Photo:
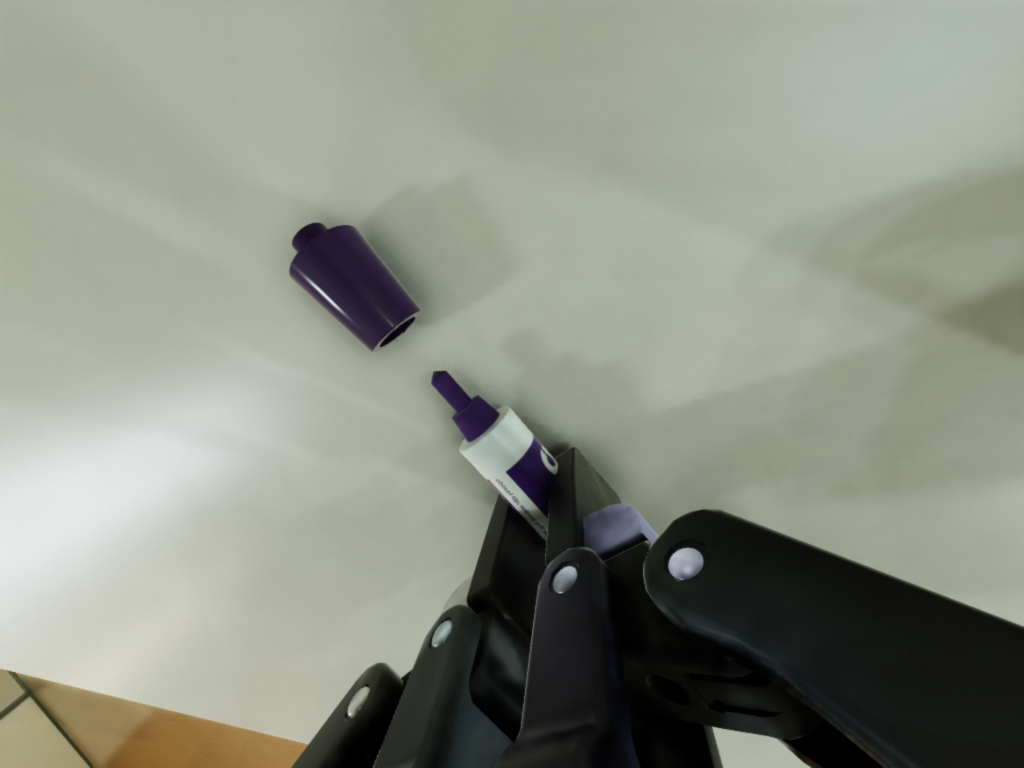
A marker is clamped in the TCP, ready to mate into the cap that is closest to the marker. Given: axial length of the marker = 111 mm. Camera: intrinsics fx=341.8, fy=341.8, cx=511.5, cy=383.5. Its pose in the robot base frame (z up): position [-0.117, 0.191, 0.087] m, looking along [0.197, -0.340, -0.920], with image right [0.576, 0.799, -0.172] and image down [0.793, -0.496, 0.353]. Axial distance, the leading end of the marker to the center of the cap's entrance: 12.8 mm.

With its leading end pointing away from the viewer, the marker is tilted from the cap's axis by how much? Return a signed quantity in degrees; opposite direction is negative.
0
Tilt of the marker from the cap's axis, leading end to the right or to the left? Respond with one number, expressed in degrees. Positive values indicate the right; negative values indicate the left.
1
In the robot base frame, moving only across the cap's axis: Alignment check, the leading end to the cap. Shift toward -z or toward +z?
-z
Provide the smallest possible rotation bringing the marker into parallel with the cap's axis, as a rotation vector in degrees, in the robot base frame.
[0, 1, 1]
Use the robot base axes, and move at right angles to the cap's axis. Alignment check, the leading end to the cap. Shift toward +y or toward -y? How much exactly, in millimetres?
0.6 mm -y
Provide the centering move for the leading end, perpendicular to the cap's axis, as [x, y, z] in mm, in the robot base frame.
[0.1, -0.6, -1.5]
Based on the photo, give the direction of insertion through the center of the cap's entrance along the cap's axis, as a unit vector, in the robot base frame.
[-1.00, -0.10, 0.01]
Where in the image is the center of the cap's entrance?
[397, 332]
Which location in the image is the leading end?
[433, 371]
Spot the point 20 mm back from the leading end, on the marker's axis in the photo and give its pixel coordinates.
[485, 429]
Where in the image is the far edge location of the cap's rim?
[400, 334]
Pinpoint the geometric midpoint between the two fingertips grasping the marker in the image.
[561, 495]
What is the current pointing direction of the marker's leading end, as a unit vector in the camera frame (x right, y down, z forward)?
[-0.64, -0.75, -0.16]
